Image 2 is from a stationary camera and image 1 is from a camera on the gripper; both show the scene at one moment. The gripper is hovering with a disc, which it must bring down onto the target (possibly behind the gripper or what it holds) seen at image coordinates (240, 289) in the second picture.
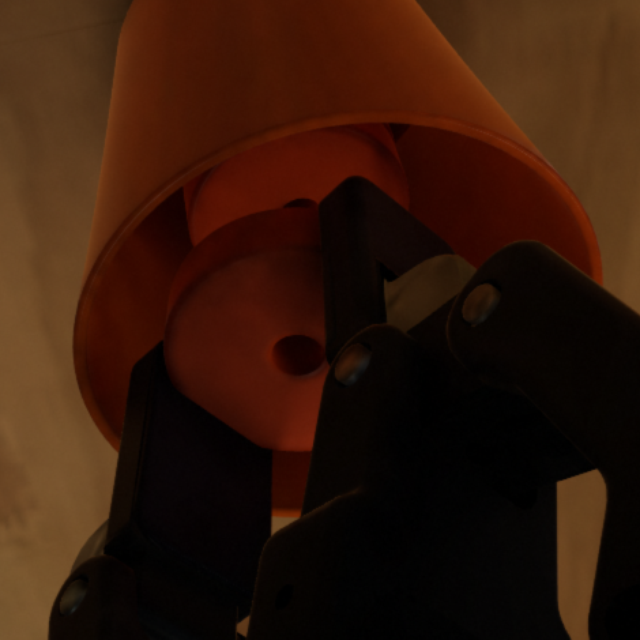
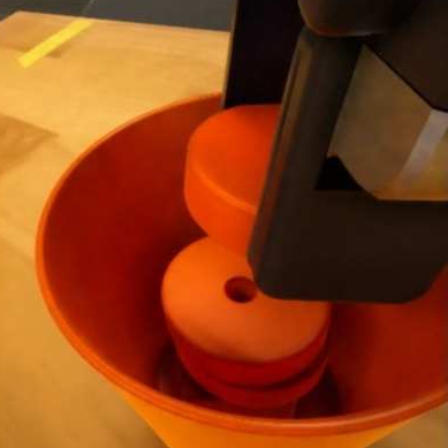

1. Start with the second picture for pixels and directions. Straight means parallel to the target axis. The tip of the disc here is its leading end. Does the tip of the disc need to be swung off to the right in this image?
Yes.
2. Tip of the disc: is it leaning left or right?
Left.
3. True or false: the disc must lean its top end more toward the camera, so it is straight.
True
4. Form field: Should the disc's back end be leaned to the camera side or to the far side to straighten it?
The back end should be leaned 5° to the camera side.
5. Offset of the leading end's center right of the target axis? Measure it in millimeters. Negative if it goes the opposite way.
8.2
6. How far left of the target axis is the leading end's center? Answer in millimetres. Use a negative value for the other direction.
-8.2
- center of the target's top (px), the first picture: [301, 216]
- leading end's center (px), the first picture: [297, 310]
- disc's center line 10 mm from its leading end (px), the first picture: [297, 355]
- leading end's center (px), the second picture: [288, 197]
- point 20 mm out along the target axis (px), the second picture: [240, 232]
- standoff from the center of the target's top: 29.6 mm
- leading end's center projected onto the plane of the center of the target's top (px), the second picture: [279, 291]
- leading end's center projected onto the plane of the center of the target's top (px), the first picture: [269, 188]
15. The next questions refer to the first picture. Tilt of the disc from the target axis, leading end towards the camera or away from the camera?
away
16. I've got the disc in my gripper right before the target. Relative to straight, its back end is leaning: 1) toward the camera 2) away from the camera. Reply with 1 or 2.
1
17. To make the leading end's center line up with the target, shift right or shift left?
right
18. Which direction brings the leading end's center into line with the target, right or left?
right
